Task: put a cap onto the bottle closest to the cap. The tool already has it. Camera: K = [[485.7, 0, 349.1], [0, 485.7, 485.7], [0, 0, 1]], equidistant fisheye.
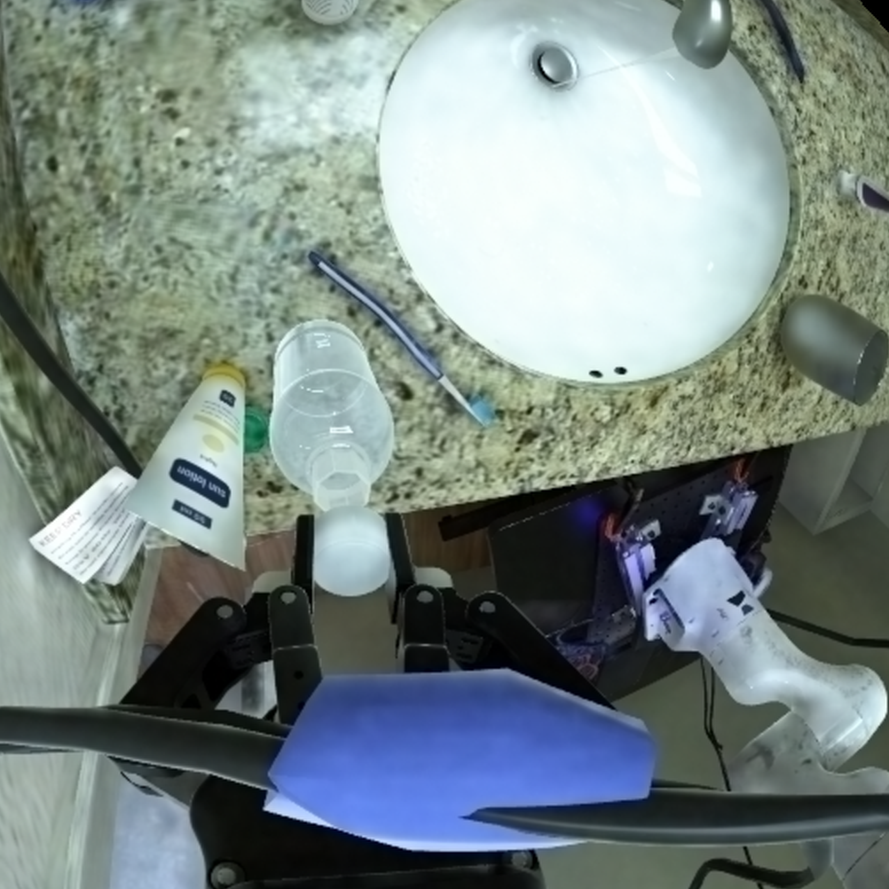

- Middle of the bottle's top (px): (342, 493)
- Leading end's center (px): (349, 535)
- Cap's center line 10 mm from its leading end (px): (350, 553)
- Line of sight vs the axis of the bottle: 36 degrees
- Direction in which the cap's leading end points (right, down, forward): [-0.04, -0.59, 0.81]
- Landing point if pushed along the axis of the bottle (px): (344, 505)
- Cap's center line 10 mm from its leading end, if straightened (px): (353, 553)

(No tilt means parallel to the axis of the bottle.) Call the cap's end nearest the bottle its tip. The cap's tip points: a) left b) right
b

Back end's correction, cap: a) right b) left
a

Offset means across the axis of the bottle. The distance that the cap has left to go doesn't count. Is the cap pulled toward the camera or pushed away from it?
pushed
